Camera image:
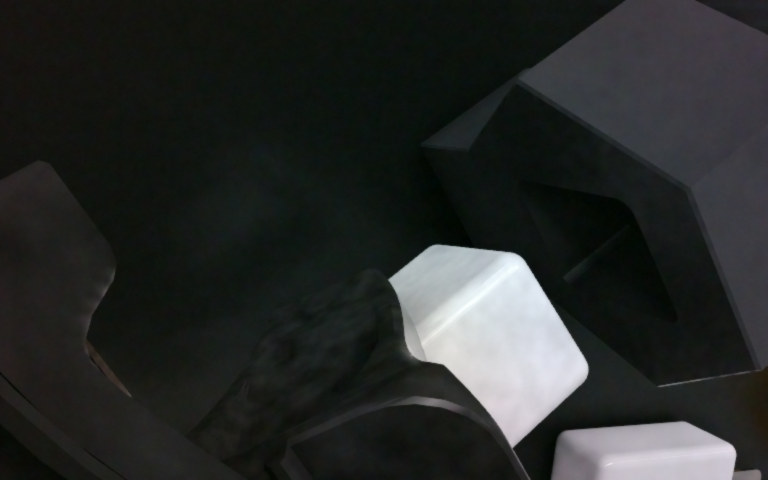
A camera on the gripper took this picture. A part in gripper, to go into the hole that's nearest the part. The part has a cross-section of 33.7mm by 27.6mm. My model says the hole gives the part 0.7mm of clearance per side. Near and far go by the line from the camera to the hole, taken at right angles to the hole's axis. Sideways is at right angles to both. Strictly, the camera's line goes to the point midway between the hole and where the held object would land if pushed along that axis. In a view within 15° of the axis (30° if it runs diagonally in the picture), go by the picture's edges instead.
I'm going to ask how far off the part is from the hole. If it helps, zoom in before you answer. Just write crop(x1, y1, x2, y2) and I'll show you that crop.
crop(300, 50, 730, 480)
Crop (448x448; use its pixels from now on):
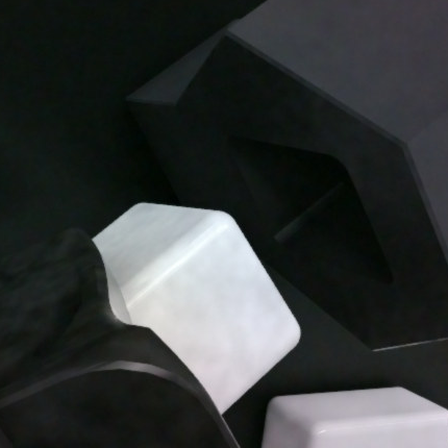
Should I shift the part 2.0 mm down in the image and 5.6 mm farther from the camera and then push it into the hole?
No. Turn the part 9 degrees clockwise, as seen from its tail end. Then make that move, and guide it straight in.
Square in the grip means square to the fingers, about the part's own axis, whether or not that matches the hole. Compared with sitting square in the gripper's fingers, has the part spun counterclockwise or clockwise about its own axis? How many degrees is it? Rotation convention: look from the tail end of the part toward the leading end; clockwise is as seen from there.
counterclockwise, 8 degrees
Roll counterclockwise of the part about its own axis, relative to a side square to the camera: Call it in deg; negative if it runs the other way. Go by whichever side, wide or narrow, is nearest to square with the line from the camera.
-24
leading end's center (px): (220, 261)
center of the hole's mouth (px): (305, 206)
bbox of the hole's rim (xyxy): [222, 133, 398, 288]
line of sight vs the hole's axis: 64 degrees
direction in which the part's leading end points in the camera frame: [0.76, -0.59, 0.28]
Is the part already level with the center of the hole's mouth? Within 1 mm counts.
no
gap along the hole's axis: 22.2 mm
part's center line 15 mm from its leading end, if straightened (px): (157, 312)
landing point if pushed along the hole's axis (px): (308, 189)
